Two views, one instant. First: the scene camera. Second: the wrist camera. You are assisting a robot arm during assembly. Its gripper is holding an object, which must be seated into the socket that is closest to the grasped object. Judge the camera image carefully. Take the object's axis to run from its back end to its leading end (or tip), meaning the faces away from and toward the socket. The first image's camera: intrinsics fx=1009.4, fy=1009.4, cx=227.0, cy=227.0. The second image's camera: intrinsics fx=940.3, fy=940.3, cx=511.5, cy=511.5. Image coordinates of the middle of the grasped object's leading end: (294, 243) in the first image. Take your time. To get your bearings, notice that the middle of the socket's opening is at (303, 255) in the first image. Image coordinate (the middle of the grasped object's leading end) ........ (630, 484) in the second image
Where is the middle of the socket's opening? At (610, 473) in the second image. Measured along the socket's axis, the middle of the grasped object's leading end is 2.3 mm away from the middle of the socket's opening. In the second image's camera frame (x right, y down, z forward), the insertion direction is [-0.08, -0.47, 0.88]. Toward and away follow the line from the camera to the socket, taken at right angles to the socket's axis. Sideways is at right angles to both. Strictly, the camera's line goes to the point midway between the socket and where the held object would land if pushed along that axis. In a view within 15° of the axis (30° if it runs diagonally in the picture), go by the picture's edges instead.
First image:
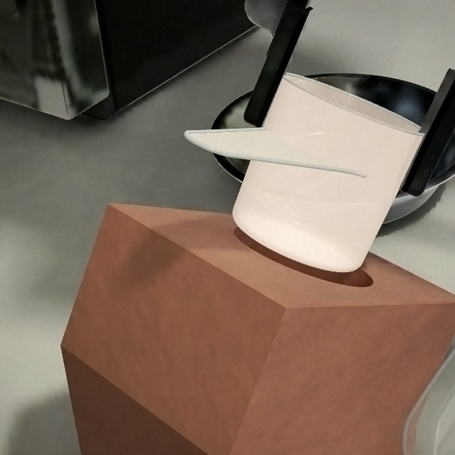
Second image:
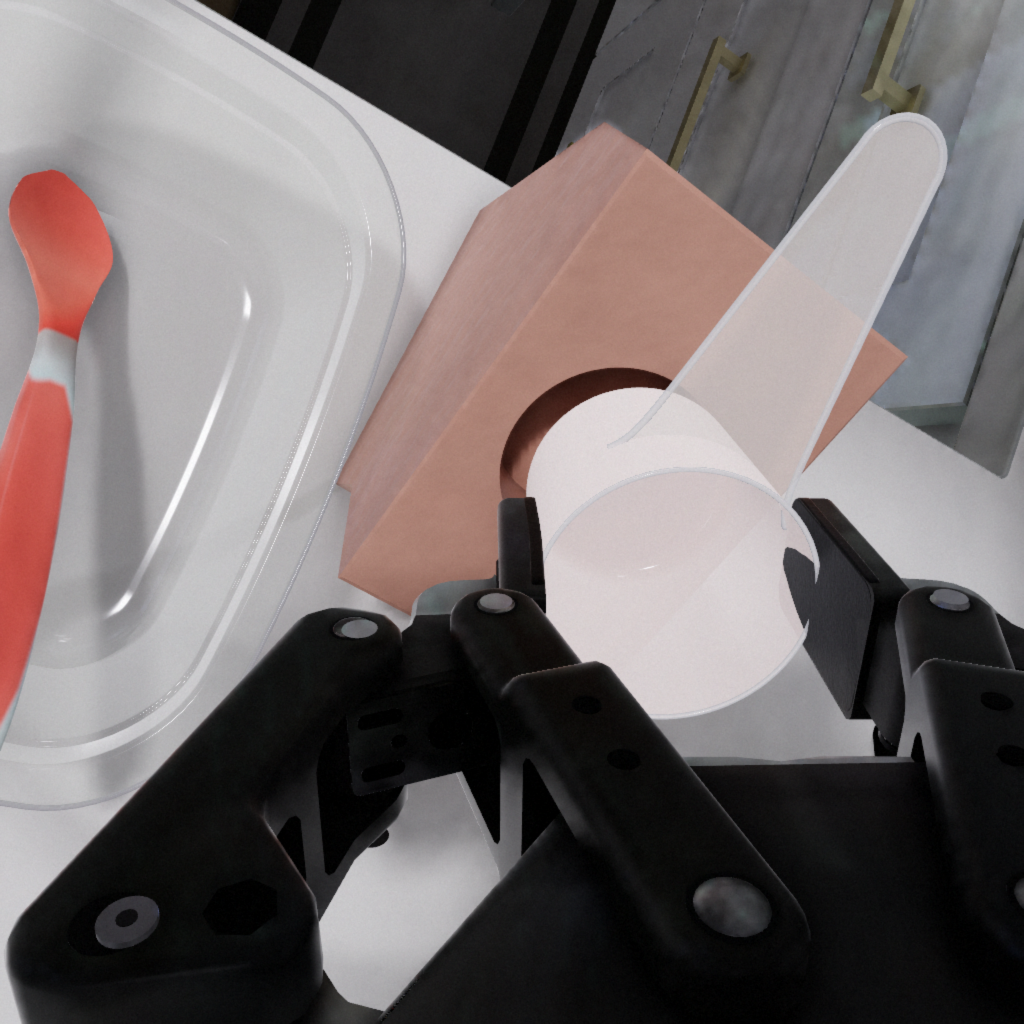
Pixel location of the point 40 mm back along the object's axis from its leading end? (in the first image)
(344, 127)
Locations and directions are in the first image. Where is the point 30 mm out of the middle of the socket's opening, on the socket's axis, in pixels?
(337, 166)
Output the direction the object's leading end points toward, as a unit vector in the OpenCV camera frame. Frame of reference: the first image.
[-0.37, 0.90, 0.25]
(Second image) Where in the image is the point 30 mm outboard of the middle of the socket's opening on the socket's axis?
(638, 544)
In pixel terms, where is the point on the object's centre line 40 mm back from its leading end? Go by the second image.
(666, 578)
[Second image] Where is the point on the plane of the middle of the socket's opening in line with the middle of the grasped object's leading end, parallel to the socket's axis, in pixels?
(628, 479)
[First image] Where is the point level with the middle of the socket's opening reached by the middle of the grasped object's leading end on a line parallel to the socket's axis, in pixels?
(291, 250)
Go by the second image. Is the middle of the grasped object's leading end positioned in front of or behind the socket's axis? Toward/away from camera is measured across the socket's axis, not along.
behind
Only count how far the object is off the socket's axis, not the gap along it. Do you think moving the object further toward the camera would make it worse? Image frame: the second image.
No
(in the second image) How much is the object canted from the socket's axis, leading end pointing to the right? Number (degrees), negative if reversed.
1
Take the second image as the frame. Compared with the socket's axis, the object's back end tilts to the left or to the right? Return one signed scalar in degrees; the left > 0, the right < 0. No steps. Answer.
1
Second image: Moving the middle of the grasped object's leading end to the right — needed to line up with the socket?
no
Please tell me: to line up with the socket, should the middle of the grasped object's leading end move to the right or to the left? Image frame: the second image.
left
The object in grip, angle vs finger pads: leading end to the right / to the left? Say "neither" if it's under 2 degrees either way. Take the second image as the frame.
neither
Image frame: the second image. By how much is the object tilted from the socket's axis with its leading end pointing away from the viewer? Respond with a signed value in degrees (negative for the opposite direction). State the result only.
3
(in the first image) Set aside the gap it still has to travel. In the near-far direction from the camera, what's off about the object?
It's too far from the camera.
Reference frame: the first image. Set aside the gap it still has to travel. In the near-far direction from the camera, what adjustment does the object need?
Move it nearer the camera.
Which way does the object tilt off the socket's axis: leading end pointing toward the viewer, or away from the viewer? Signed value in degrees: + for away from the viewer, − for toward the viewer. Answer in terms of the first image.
2
